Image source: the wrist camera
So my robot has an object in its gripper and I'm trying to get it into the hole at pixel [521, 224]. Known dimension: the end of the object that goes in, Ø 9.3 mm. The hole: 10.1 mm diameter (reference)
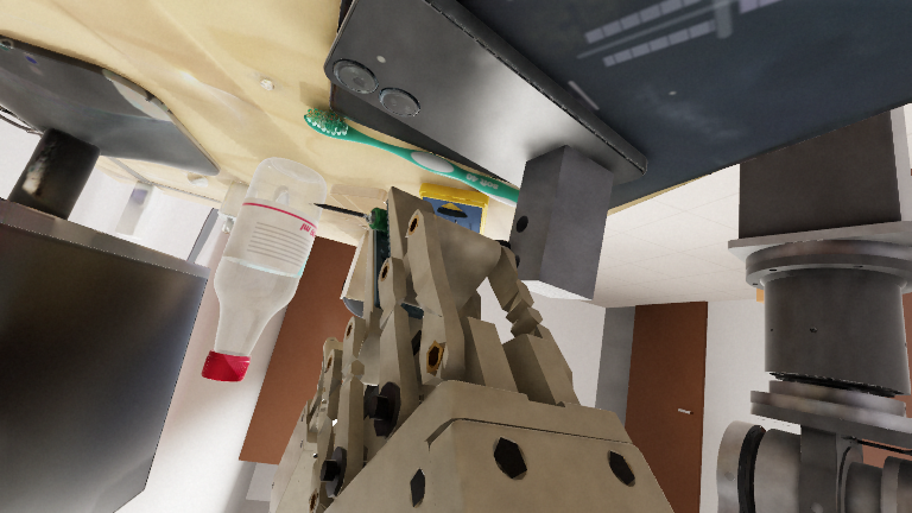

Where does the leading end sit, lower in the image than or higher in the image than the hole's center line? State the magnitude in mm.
16.5 mm lower
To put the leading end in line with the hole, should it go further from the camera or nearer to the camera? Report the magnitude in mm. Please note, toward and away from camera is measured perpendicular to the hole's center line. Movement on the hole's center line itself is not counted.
1.6 mm nearer
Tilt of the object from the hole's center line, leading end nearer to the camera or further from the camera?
further
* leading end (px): (505, 248)
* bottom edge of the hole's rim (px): (518, 232)
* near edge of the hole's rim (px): (526, 225)
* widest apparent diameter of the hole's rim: 18 px
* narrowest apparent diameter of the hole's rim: 10 px
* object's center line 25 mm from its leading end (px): (473, 241)
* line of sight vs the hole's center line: 55°
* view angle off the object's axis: 44°
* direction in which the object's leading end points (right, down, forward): [0.76, 0.14, 0.63]
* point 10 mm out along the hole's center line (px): (508, 218)
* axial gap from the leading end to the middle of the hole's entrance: 2.4 mm
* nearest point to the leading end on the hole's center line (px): (518, 222)
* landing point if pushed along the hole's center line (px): (508, 250)
